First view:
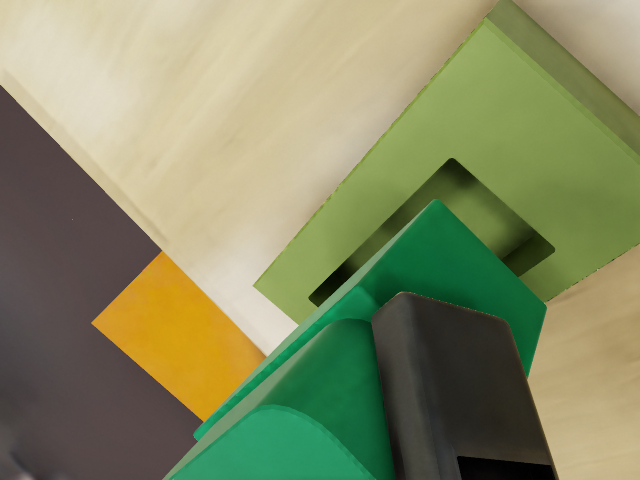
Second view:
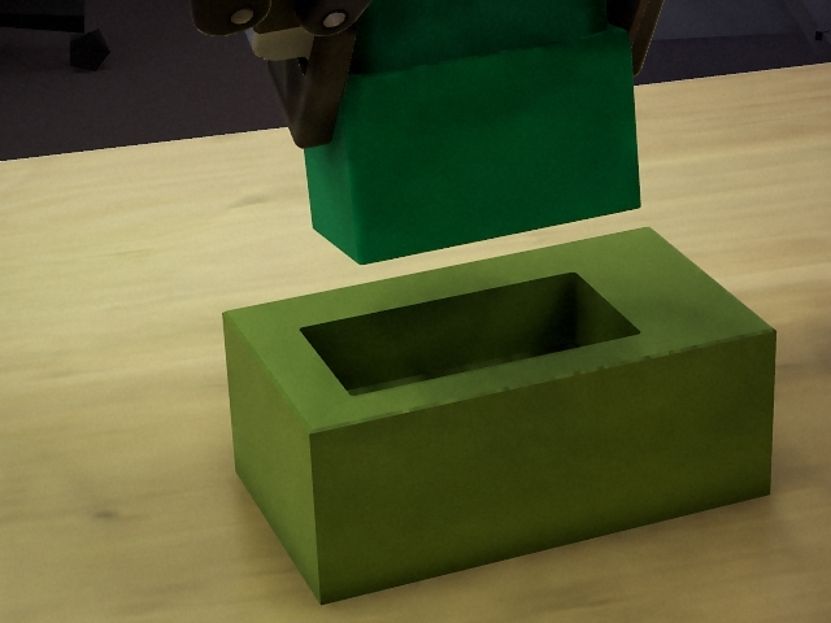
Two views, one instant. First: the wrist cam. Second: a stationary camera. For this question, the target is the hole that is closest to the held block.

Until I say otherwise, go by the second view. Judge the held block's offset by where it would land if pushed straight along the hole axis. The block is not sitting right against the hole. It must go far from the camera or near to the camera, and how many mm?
Near to the camera, by 2.0 mm.
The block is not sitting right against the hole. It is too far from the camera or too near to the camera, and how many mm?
Too far from the camera, by 2.0 mm.
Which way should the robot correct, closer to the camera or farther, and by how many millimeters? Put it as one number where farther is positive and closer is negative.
-2.0 mm
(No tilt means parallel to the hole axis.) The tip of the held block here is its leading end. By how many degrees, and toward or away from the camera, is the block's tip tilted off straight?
7 degrees, toward the camera.
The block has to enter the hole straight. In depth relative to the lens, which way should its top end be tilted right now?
Toward the lens
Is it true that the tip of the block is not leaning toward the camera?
No
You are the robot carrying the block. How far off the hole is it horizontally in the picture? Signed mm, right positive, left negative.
+2.1 mm
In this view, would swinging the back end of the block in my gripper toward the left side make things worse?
Yes
